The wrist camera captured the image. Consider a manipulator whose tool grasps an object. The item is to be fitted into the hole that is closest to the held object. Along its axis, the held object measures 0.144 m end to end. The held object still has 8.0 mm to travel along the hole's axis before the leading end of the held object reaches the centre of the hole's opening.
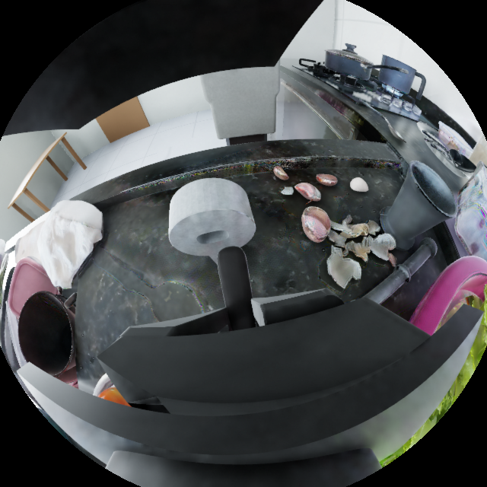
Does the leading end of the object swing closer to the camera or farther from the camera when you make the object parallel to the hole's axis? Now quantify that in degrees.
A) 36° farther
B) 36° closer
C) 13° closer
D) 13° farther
D
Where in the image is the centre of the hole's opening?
[212, 237]
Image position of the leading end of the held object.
[229, 247]
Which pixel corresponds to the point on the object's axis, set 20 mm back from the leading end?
[234, 277]
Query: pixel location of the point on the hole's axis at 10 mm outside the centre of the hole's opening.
[214, 250]
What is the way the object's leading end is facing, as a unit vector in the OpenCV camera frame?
[-0.18, -0.95, 0.24]
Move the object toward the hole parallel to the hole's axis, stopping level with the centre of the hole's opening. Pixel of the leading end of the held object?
[227, 236]
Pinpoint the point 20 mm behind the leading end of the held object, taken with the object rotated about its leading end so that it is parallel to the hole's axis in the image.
[234, 275]
